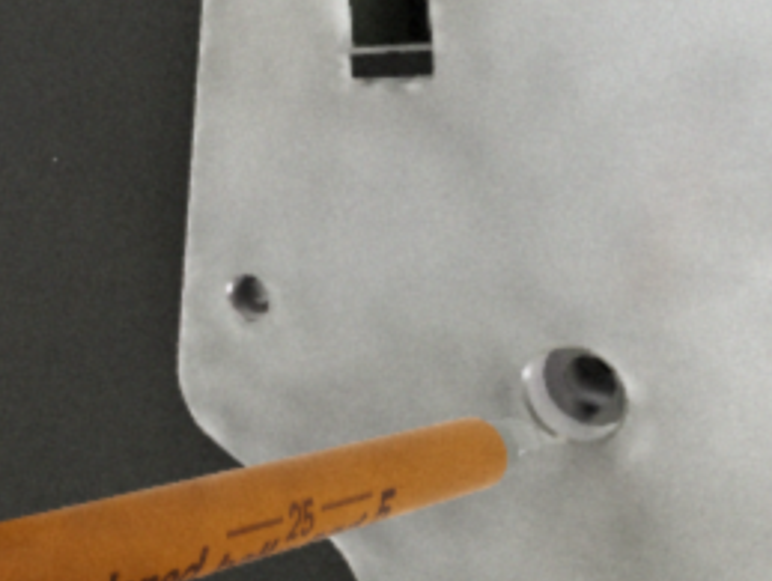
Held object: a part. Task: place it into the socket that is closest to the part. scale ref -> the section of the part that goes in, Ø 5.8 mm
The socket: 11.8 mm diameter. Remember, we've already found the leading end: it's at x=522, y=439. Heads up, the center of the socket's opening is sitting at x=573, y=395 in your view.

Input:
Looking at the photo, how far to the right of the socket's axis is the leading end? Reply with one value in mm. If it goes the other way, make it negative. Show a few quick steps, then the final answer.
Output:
Leading end at x=522, y=439, socket at x=573, y=395
Gap along the axis ≈ 19.1 mm
Pushed straight in, it lands at x=574, y=393
Its miss has a component of 0.4 px to the right
Scale that way ≈ 8.29 px/mm
Offset = 0.4 / 8.29 = 0.0 mm
=> 0.0
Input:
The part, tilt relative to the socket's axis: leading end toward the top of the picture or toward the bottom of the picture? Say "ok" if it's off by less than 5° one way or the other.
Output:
down
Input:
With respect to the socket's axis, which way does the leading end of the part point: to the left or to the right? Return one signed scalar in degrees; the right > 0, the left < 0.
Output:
+8
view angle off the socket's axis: 25°
